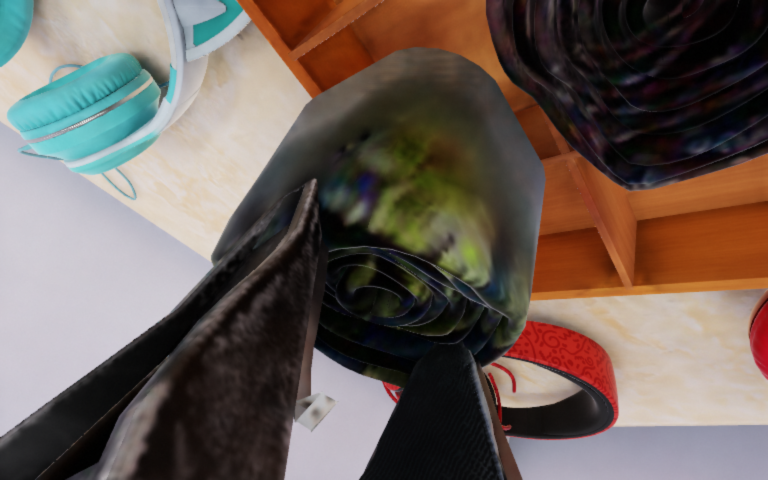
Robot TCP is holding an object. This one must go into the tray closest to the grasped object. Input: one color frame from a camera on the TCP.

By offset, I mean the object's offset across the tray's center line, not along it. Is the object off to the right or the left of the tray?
It's off to the right.
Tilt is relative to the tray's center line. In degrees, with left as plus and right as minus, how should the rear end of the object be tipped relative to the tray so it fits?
+5°
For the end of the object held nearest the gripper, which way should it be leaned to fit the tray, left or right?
left
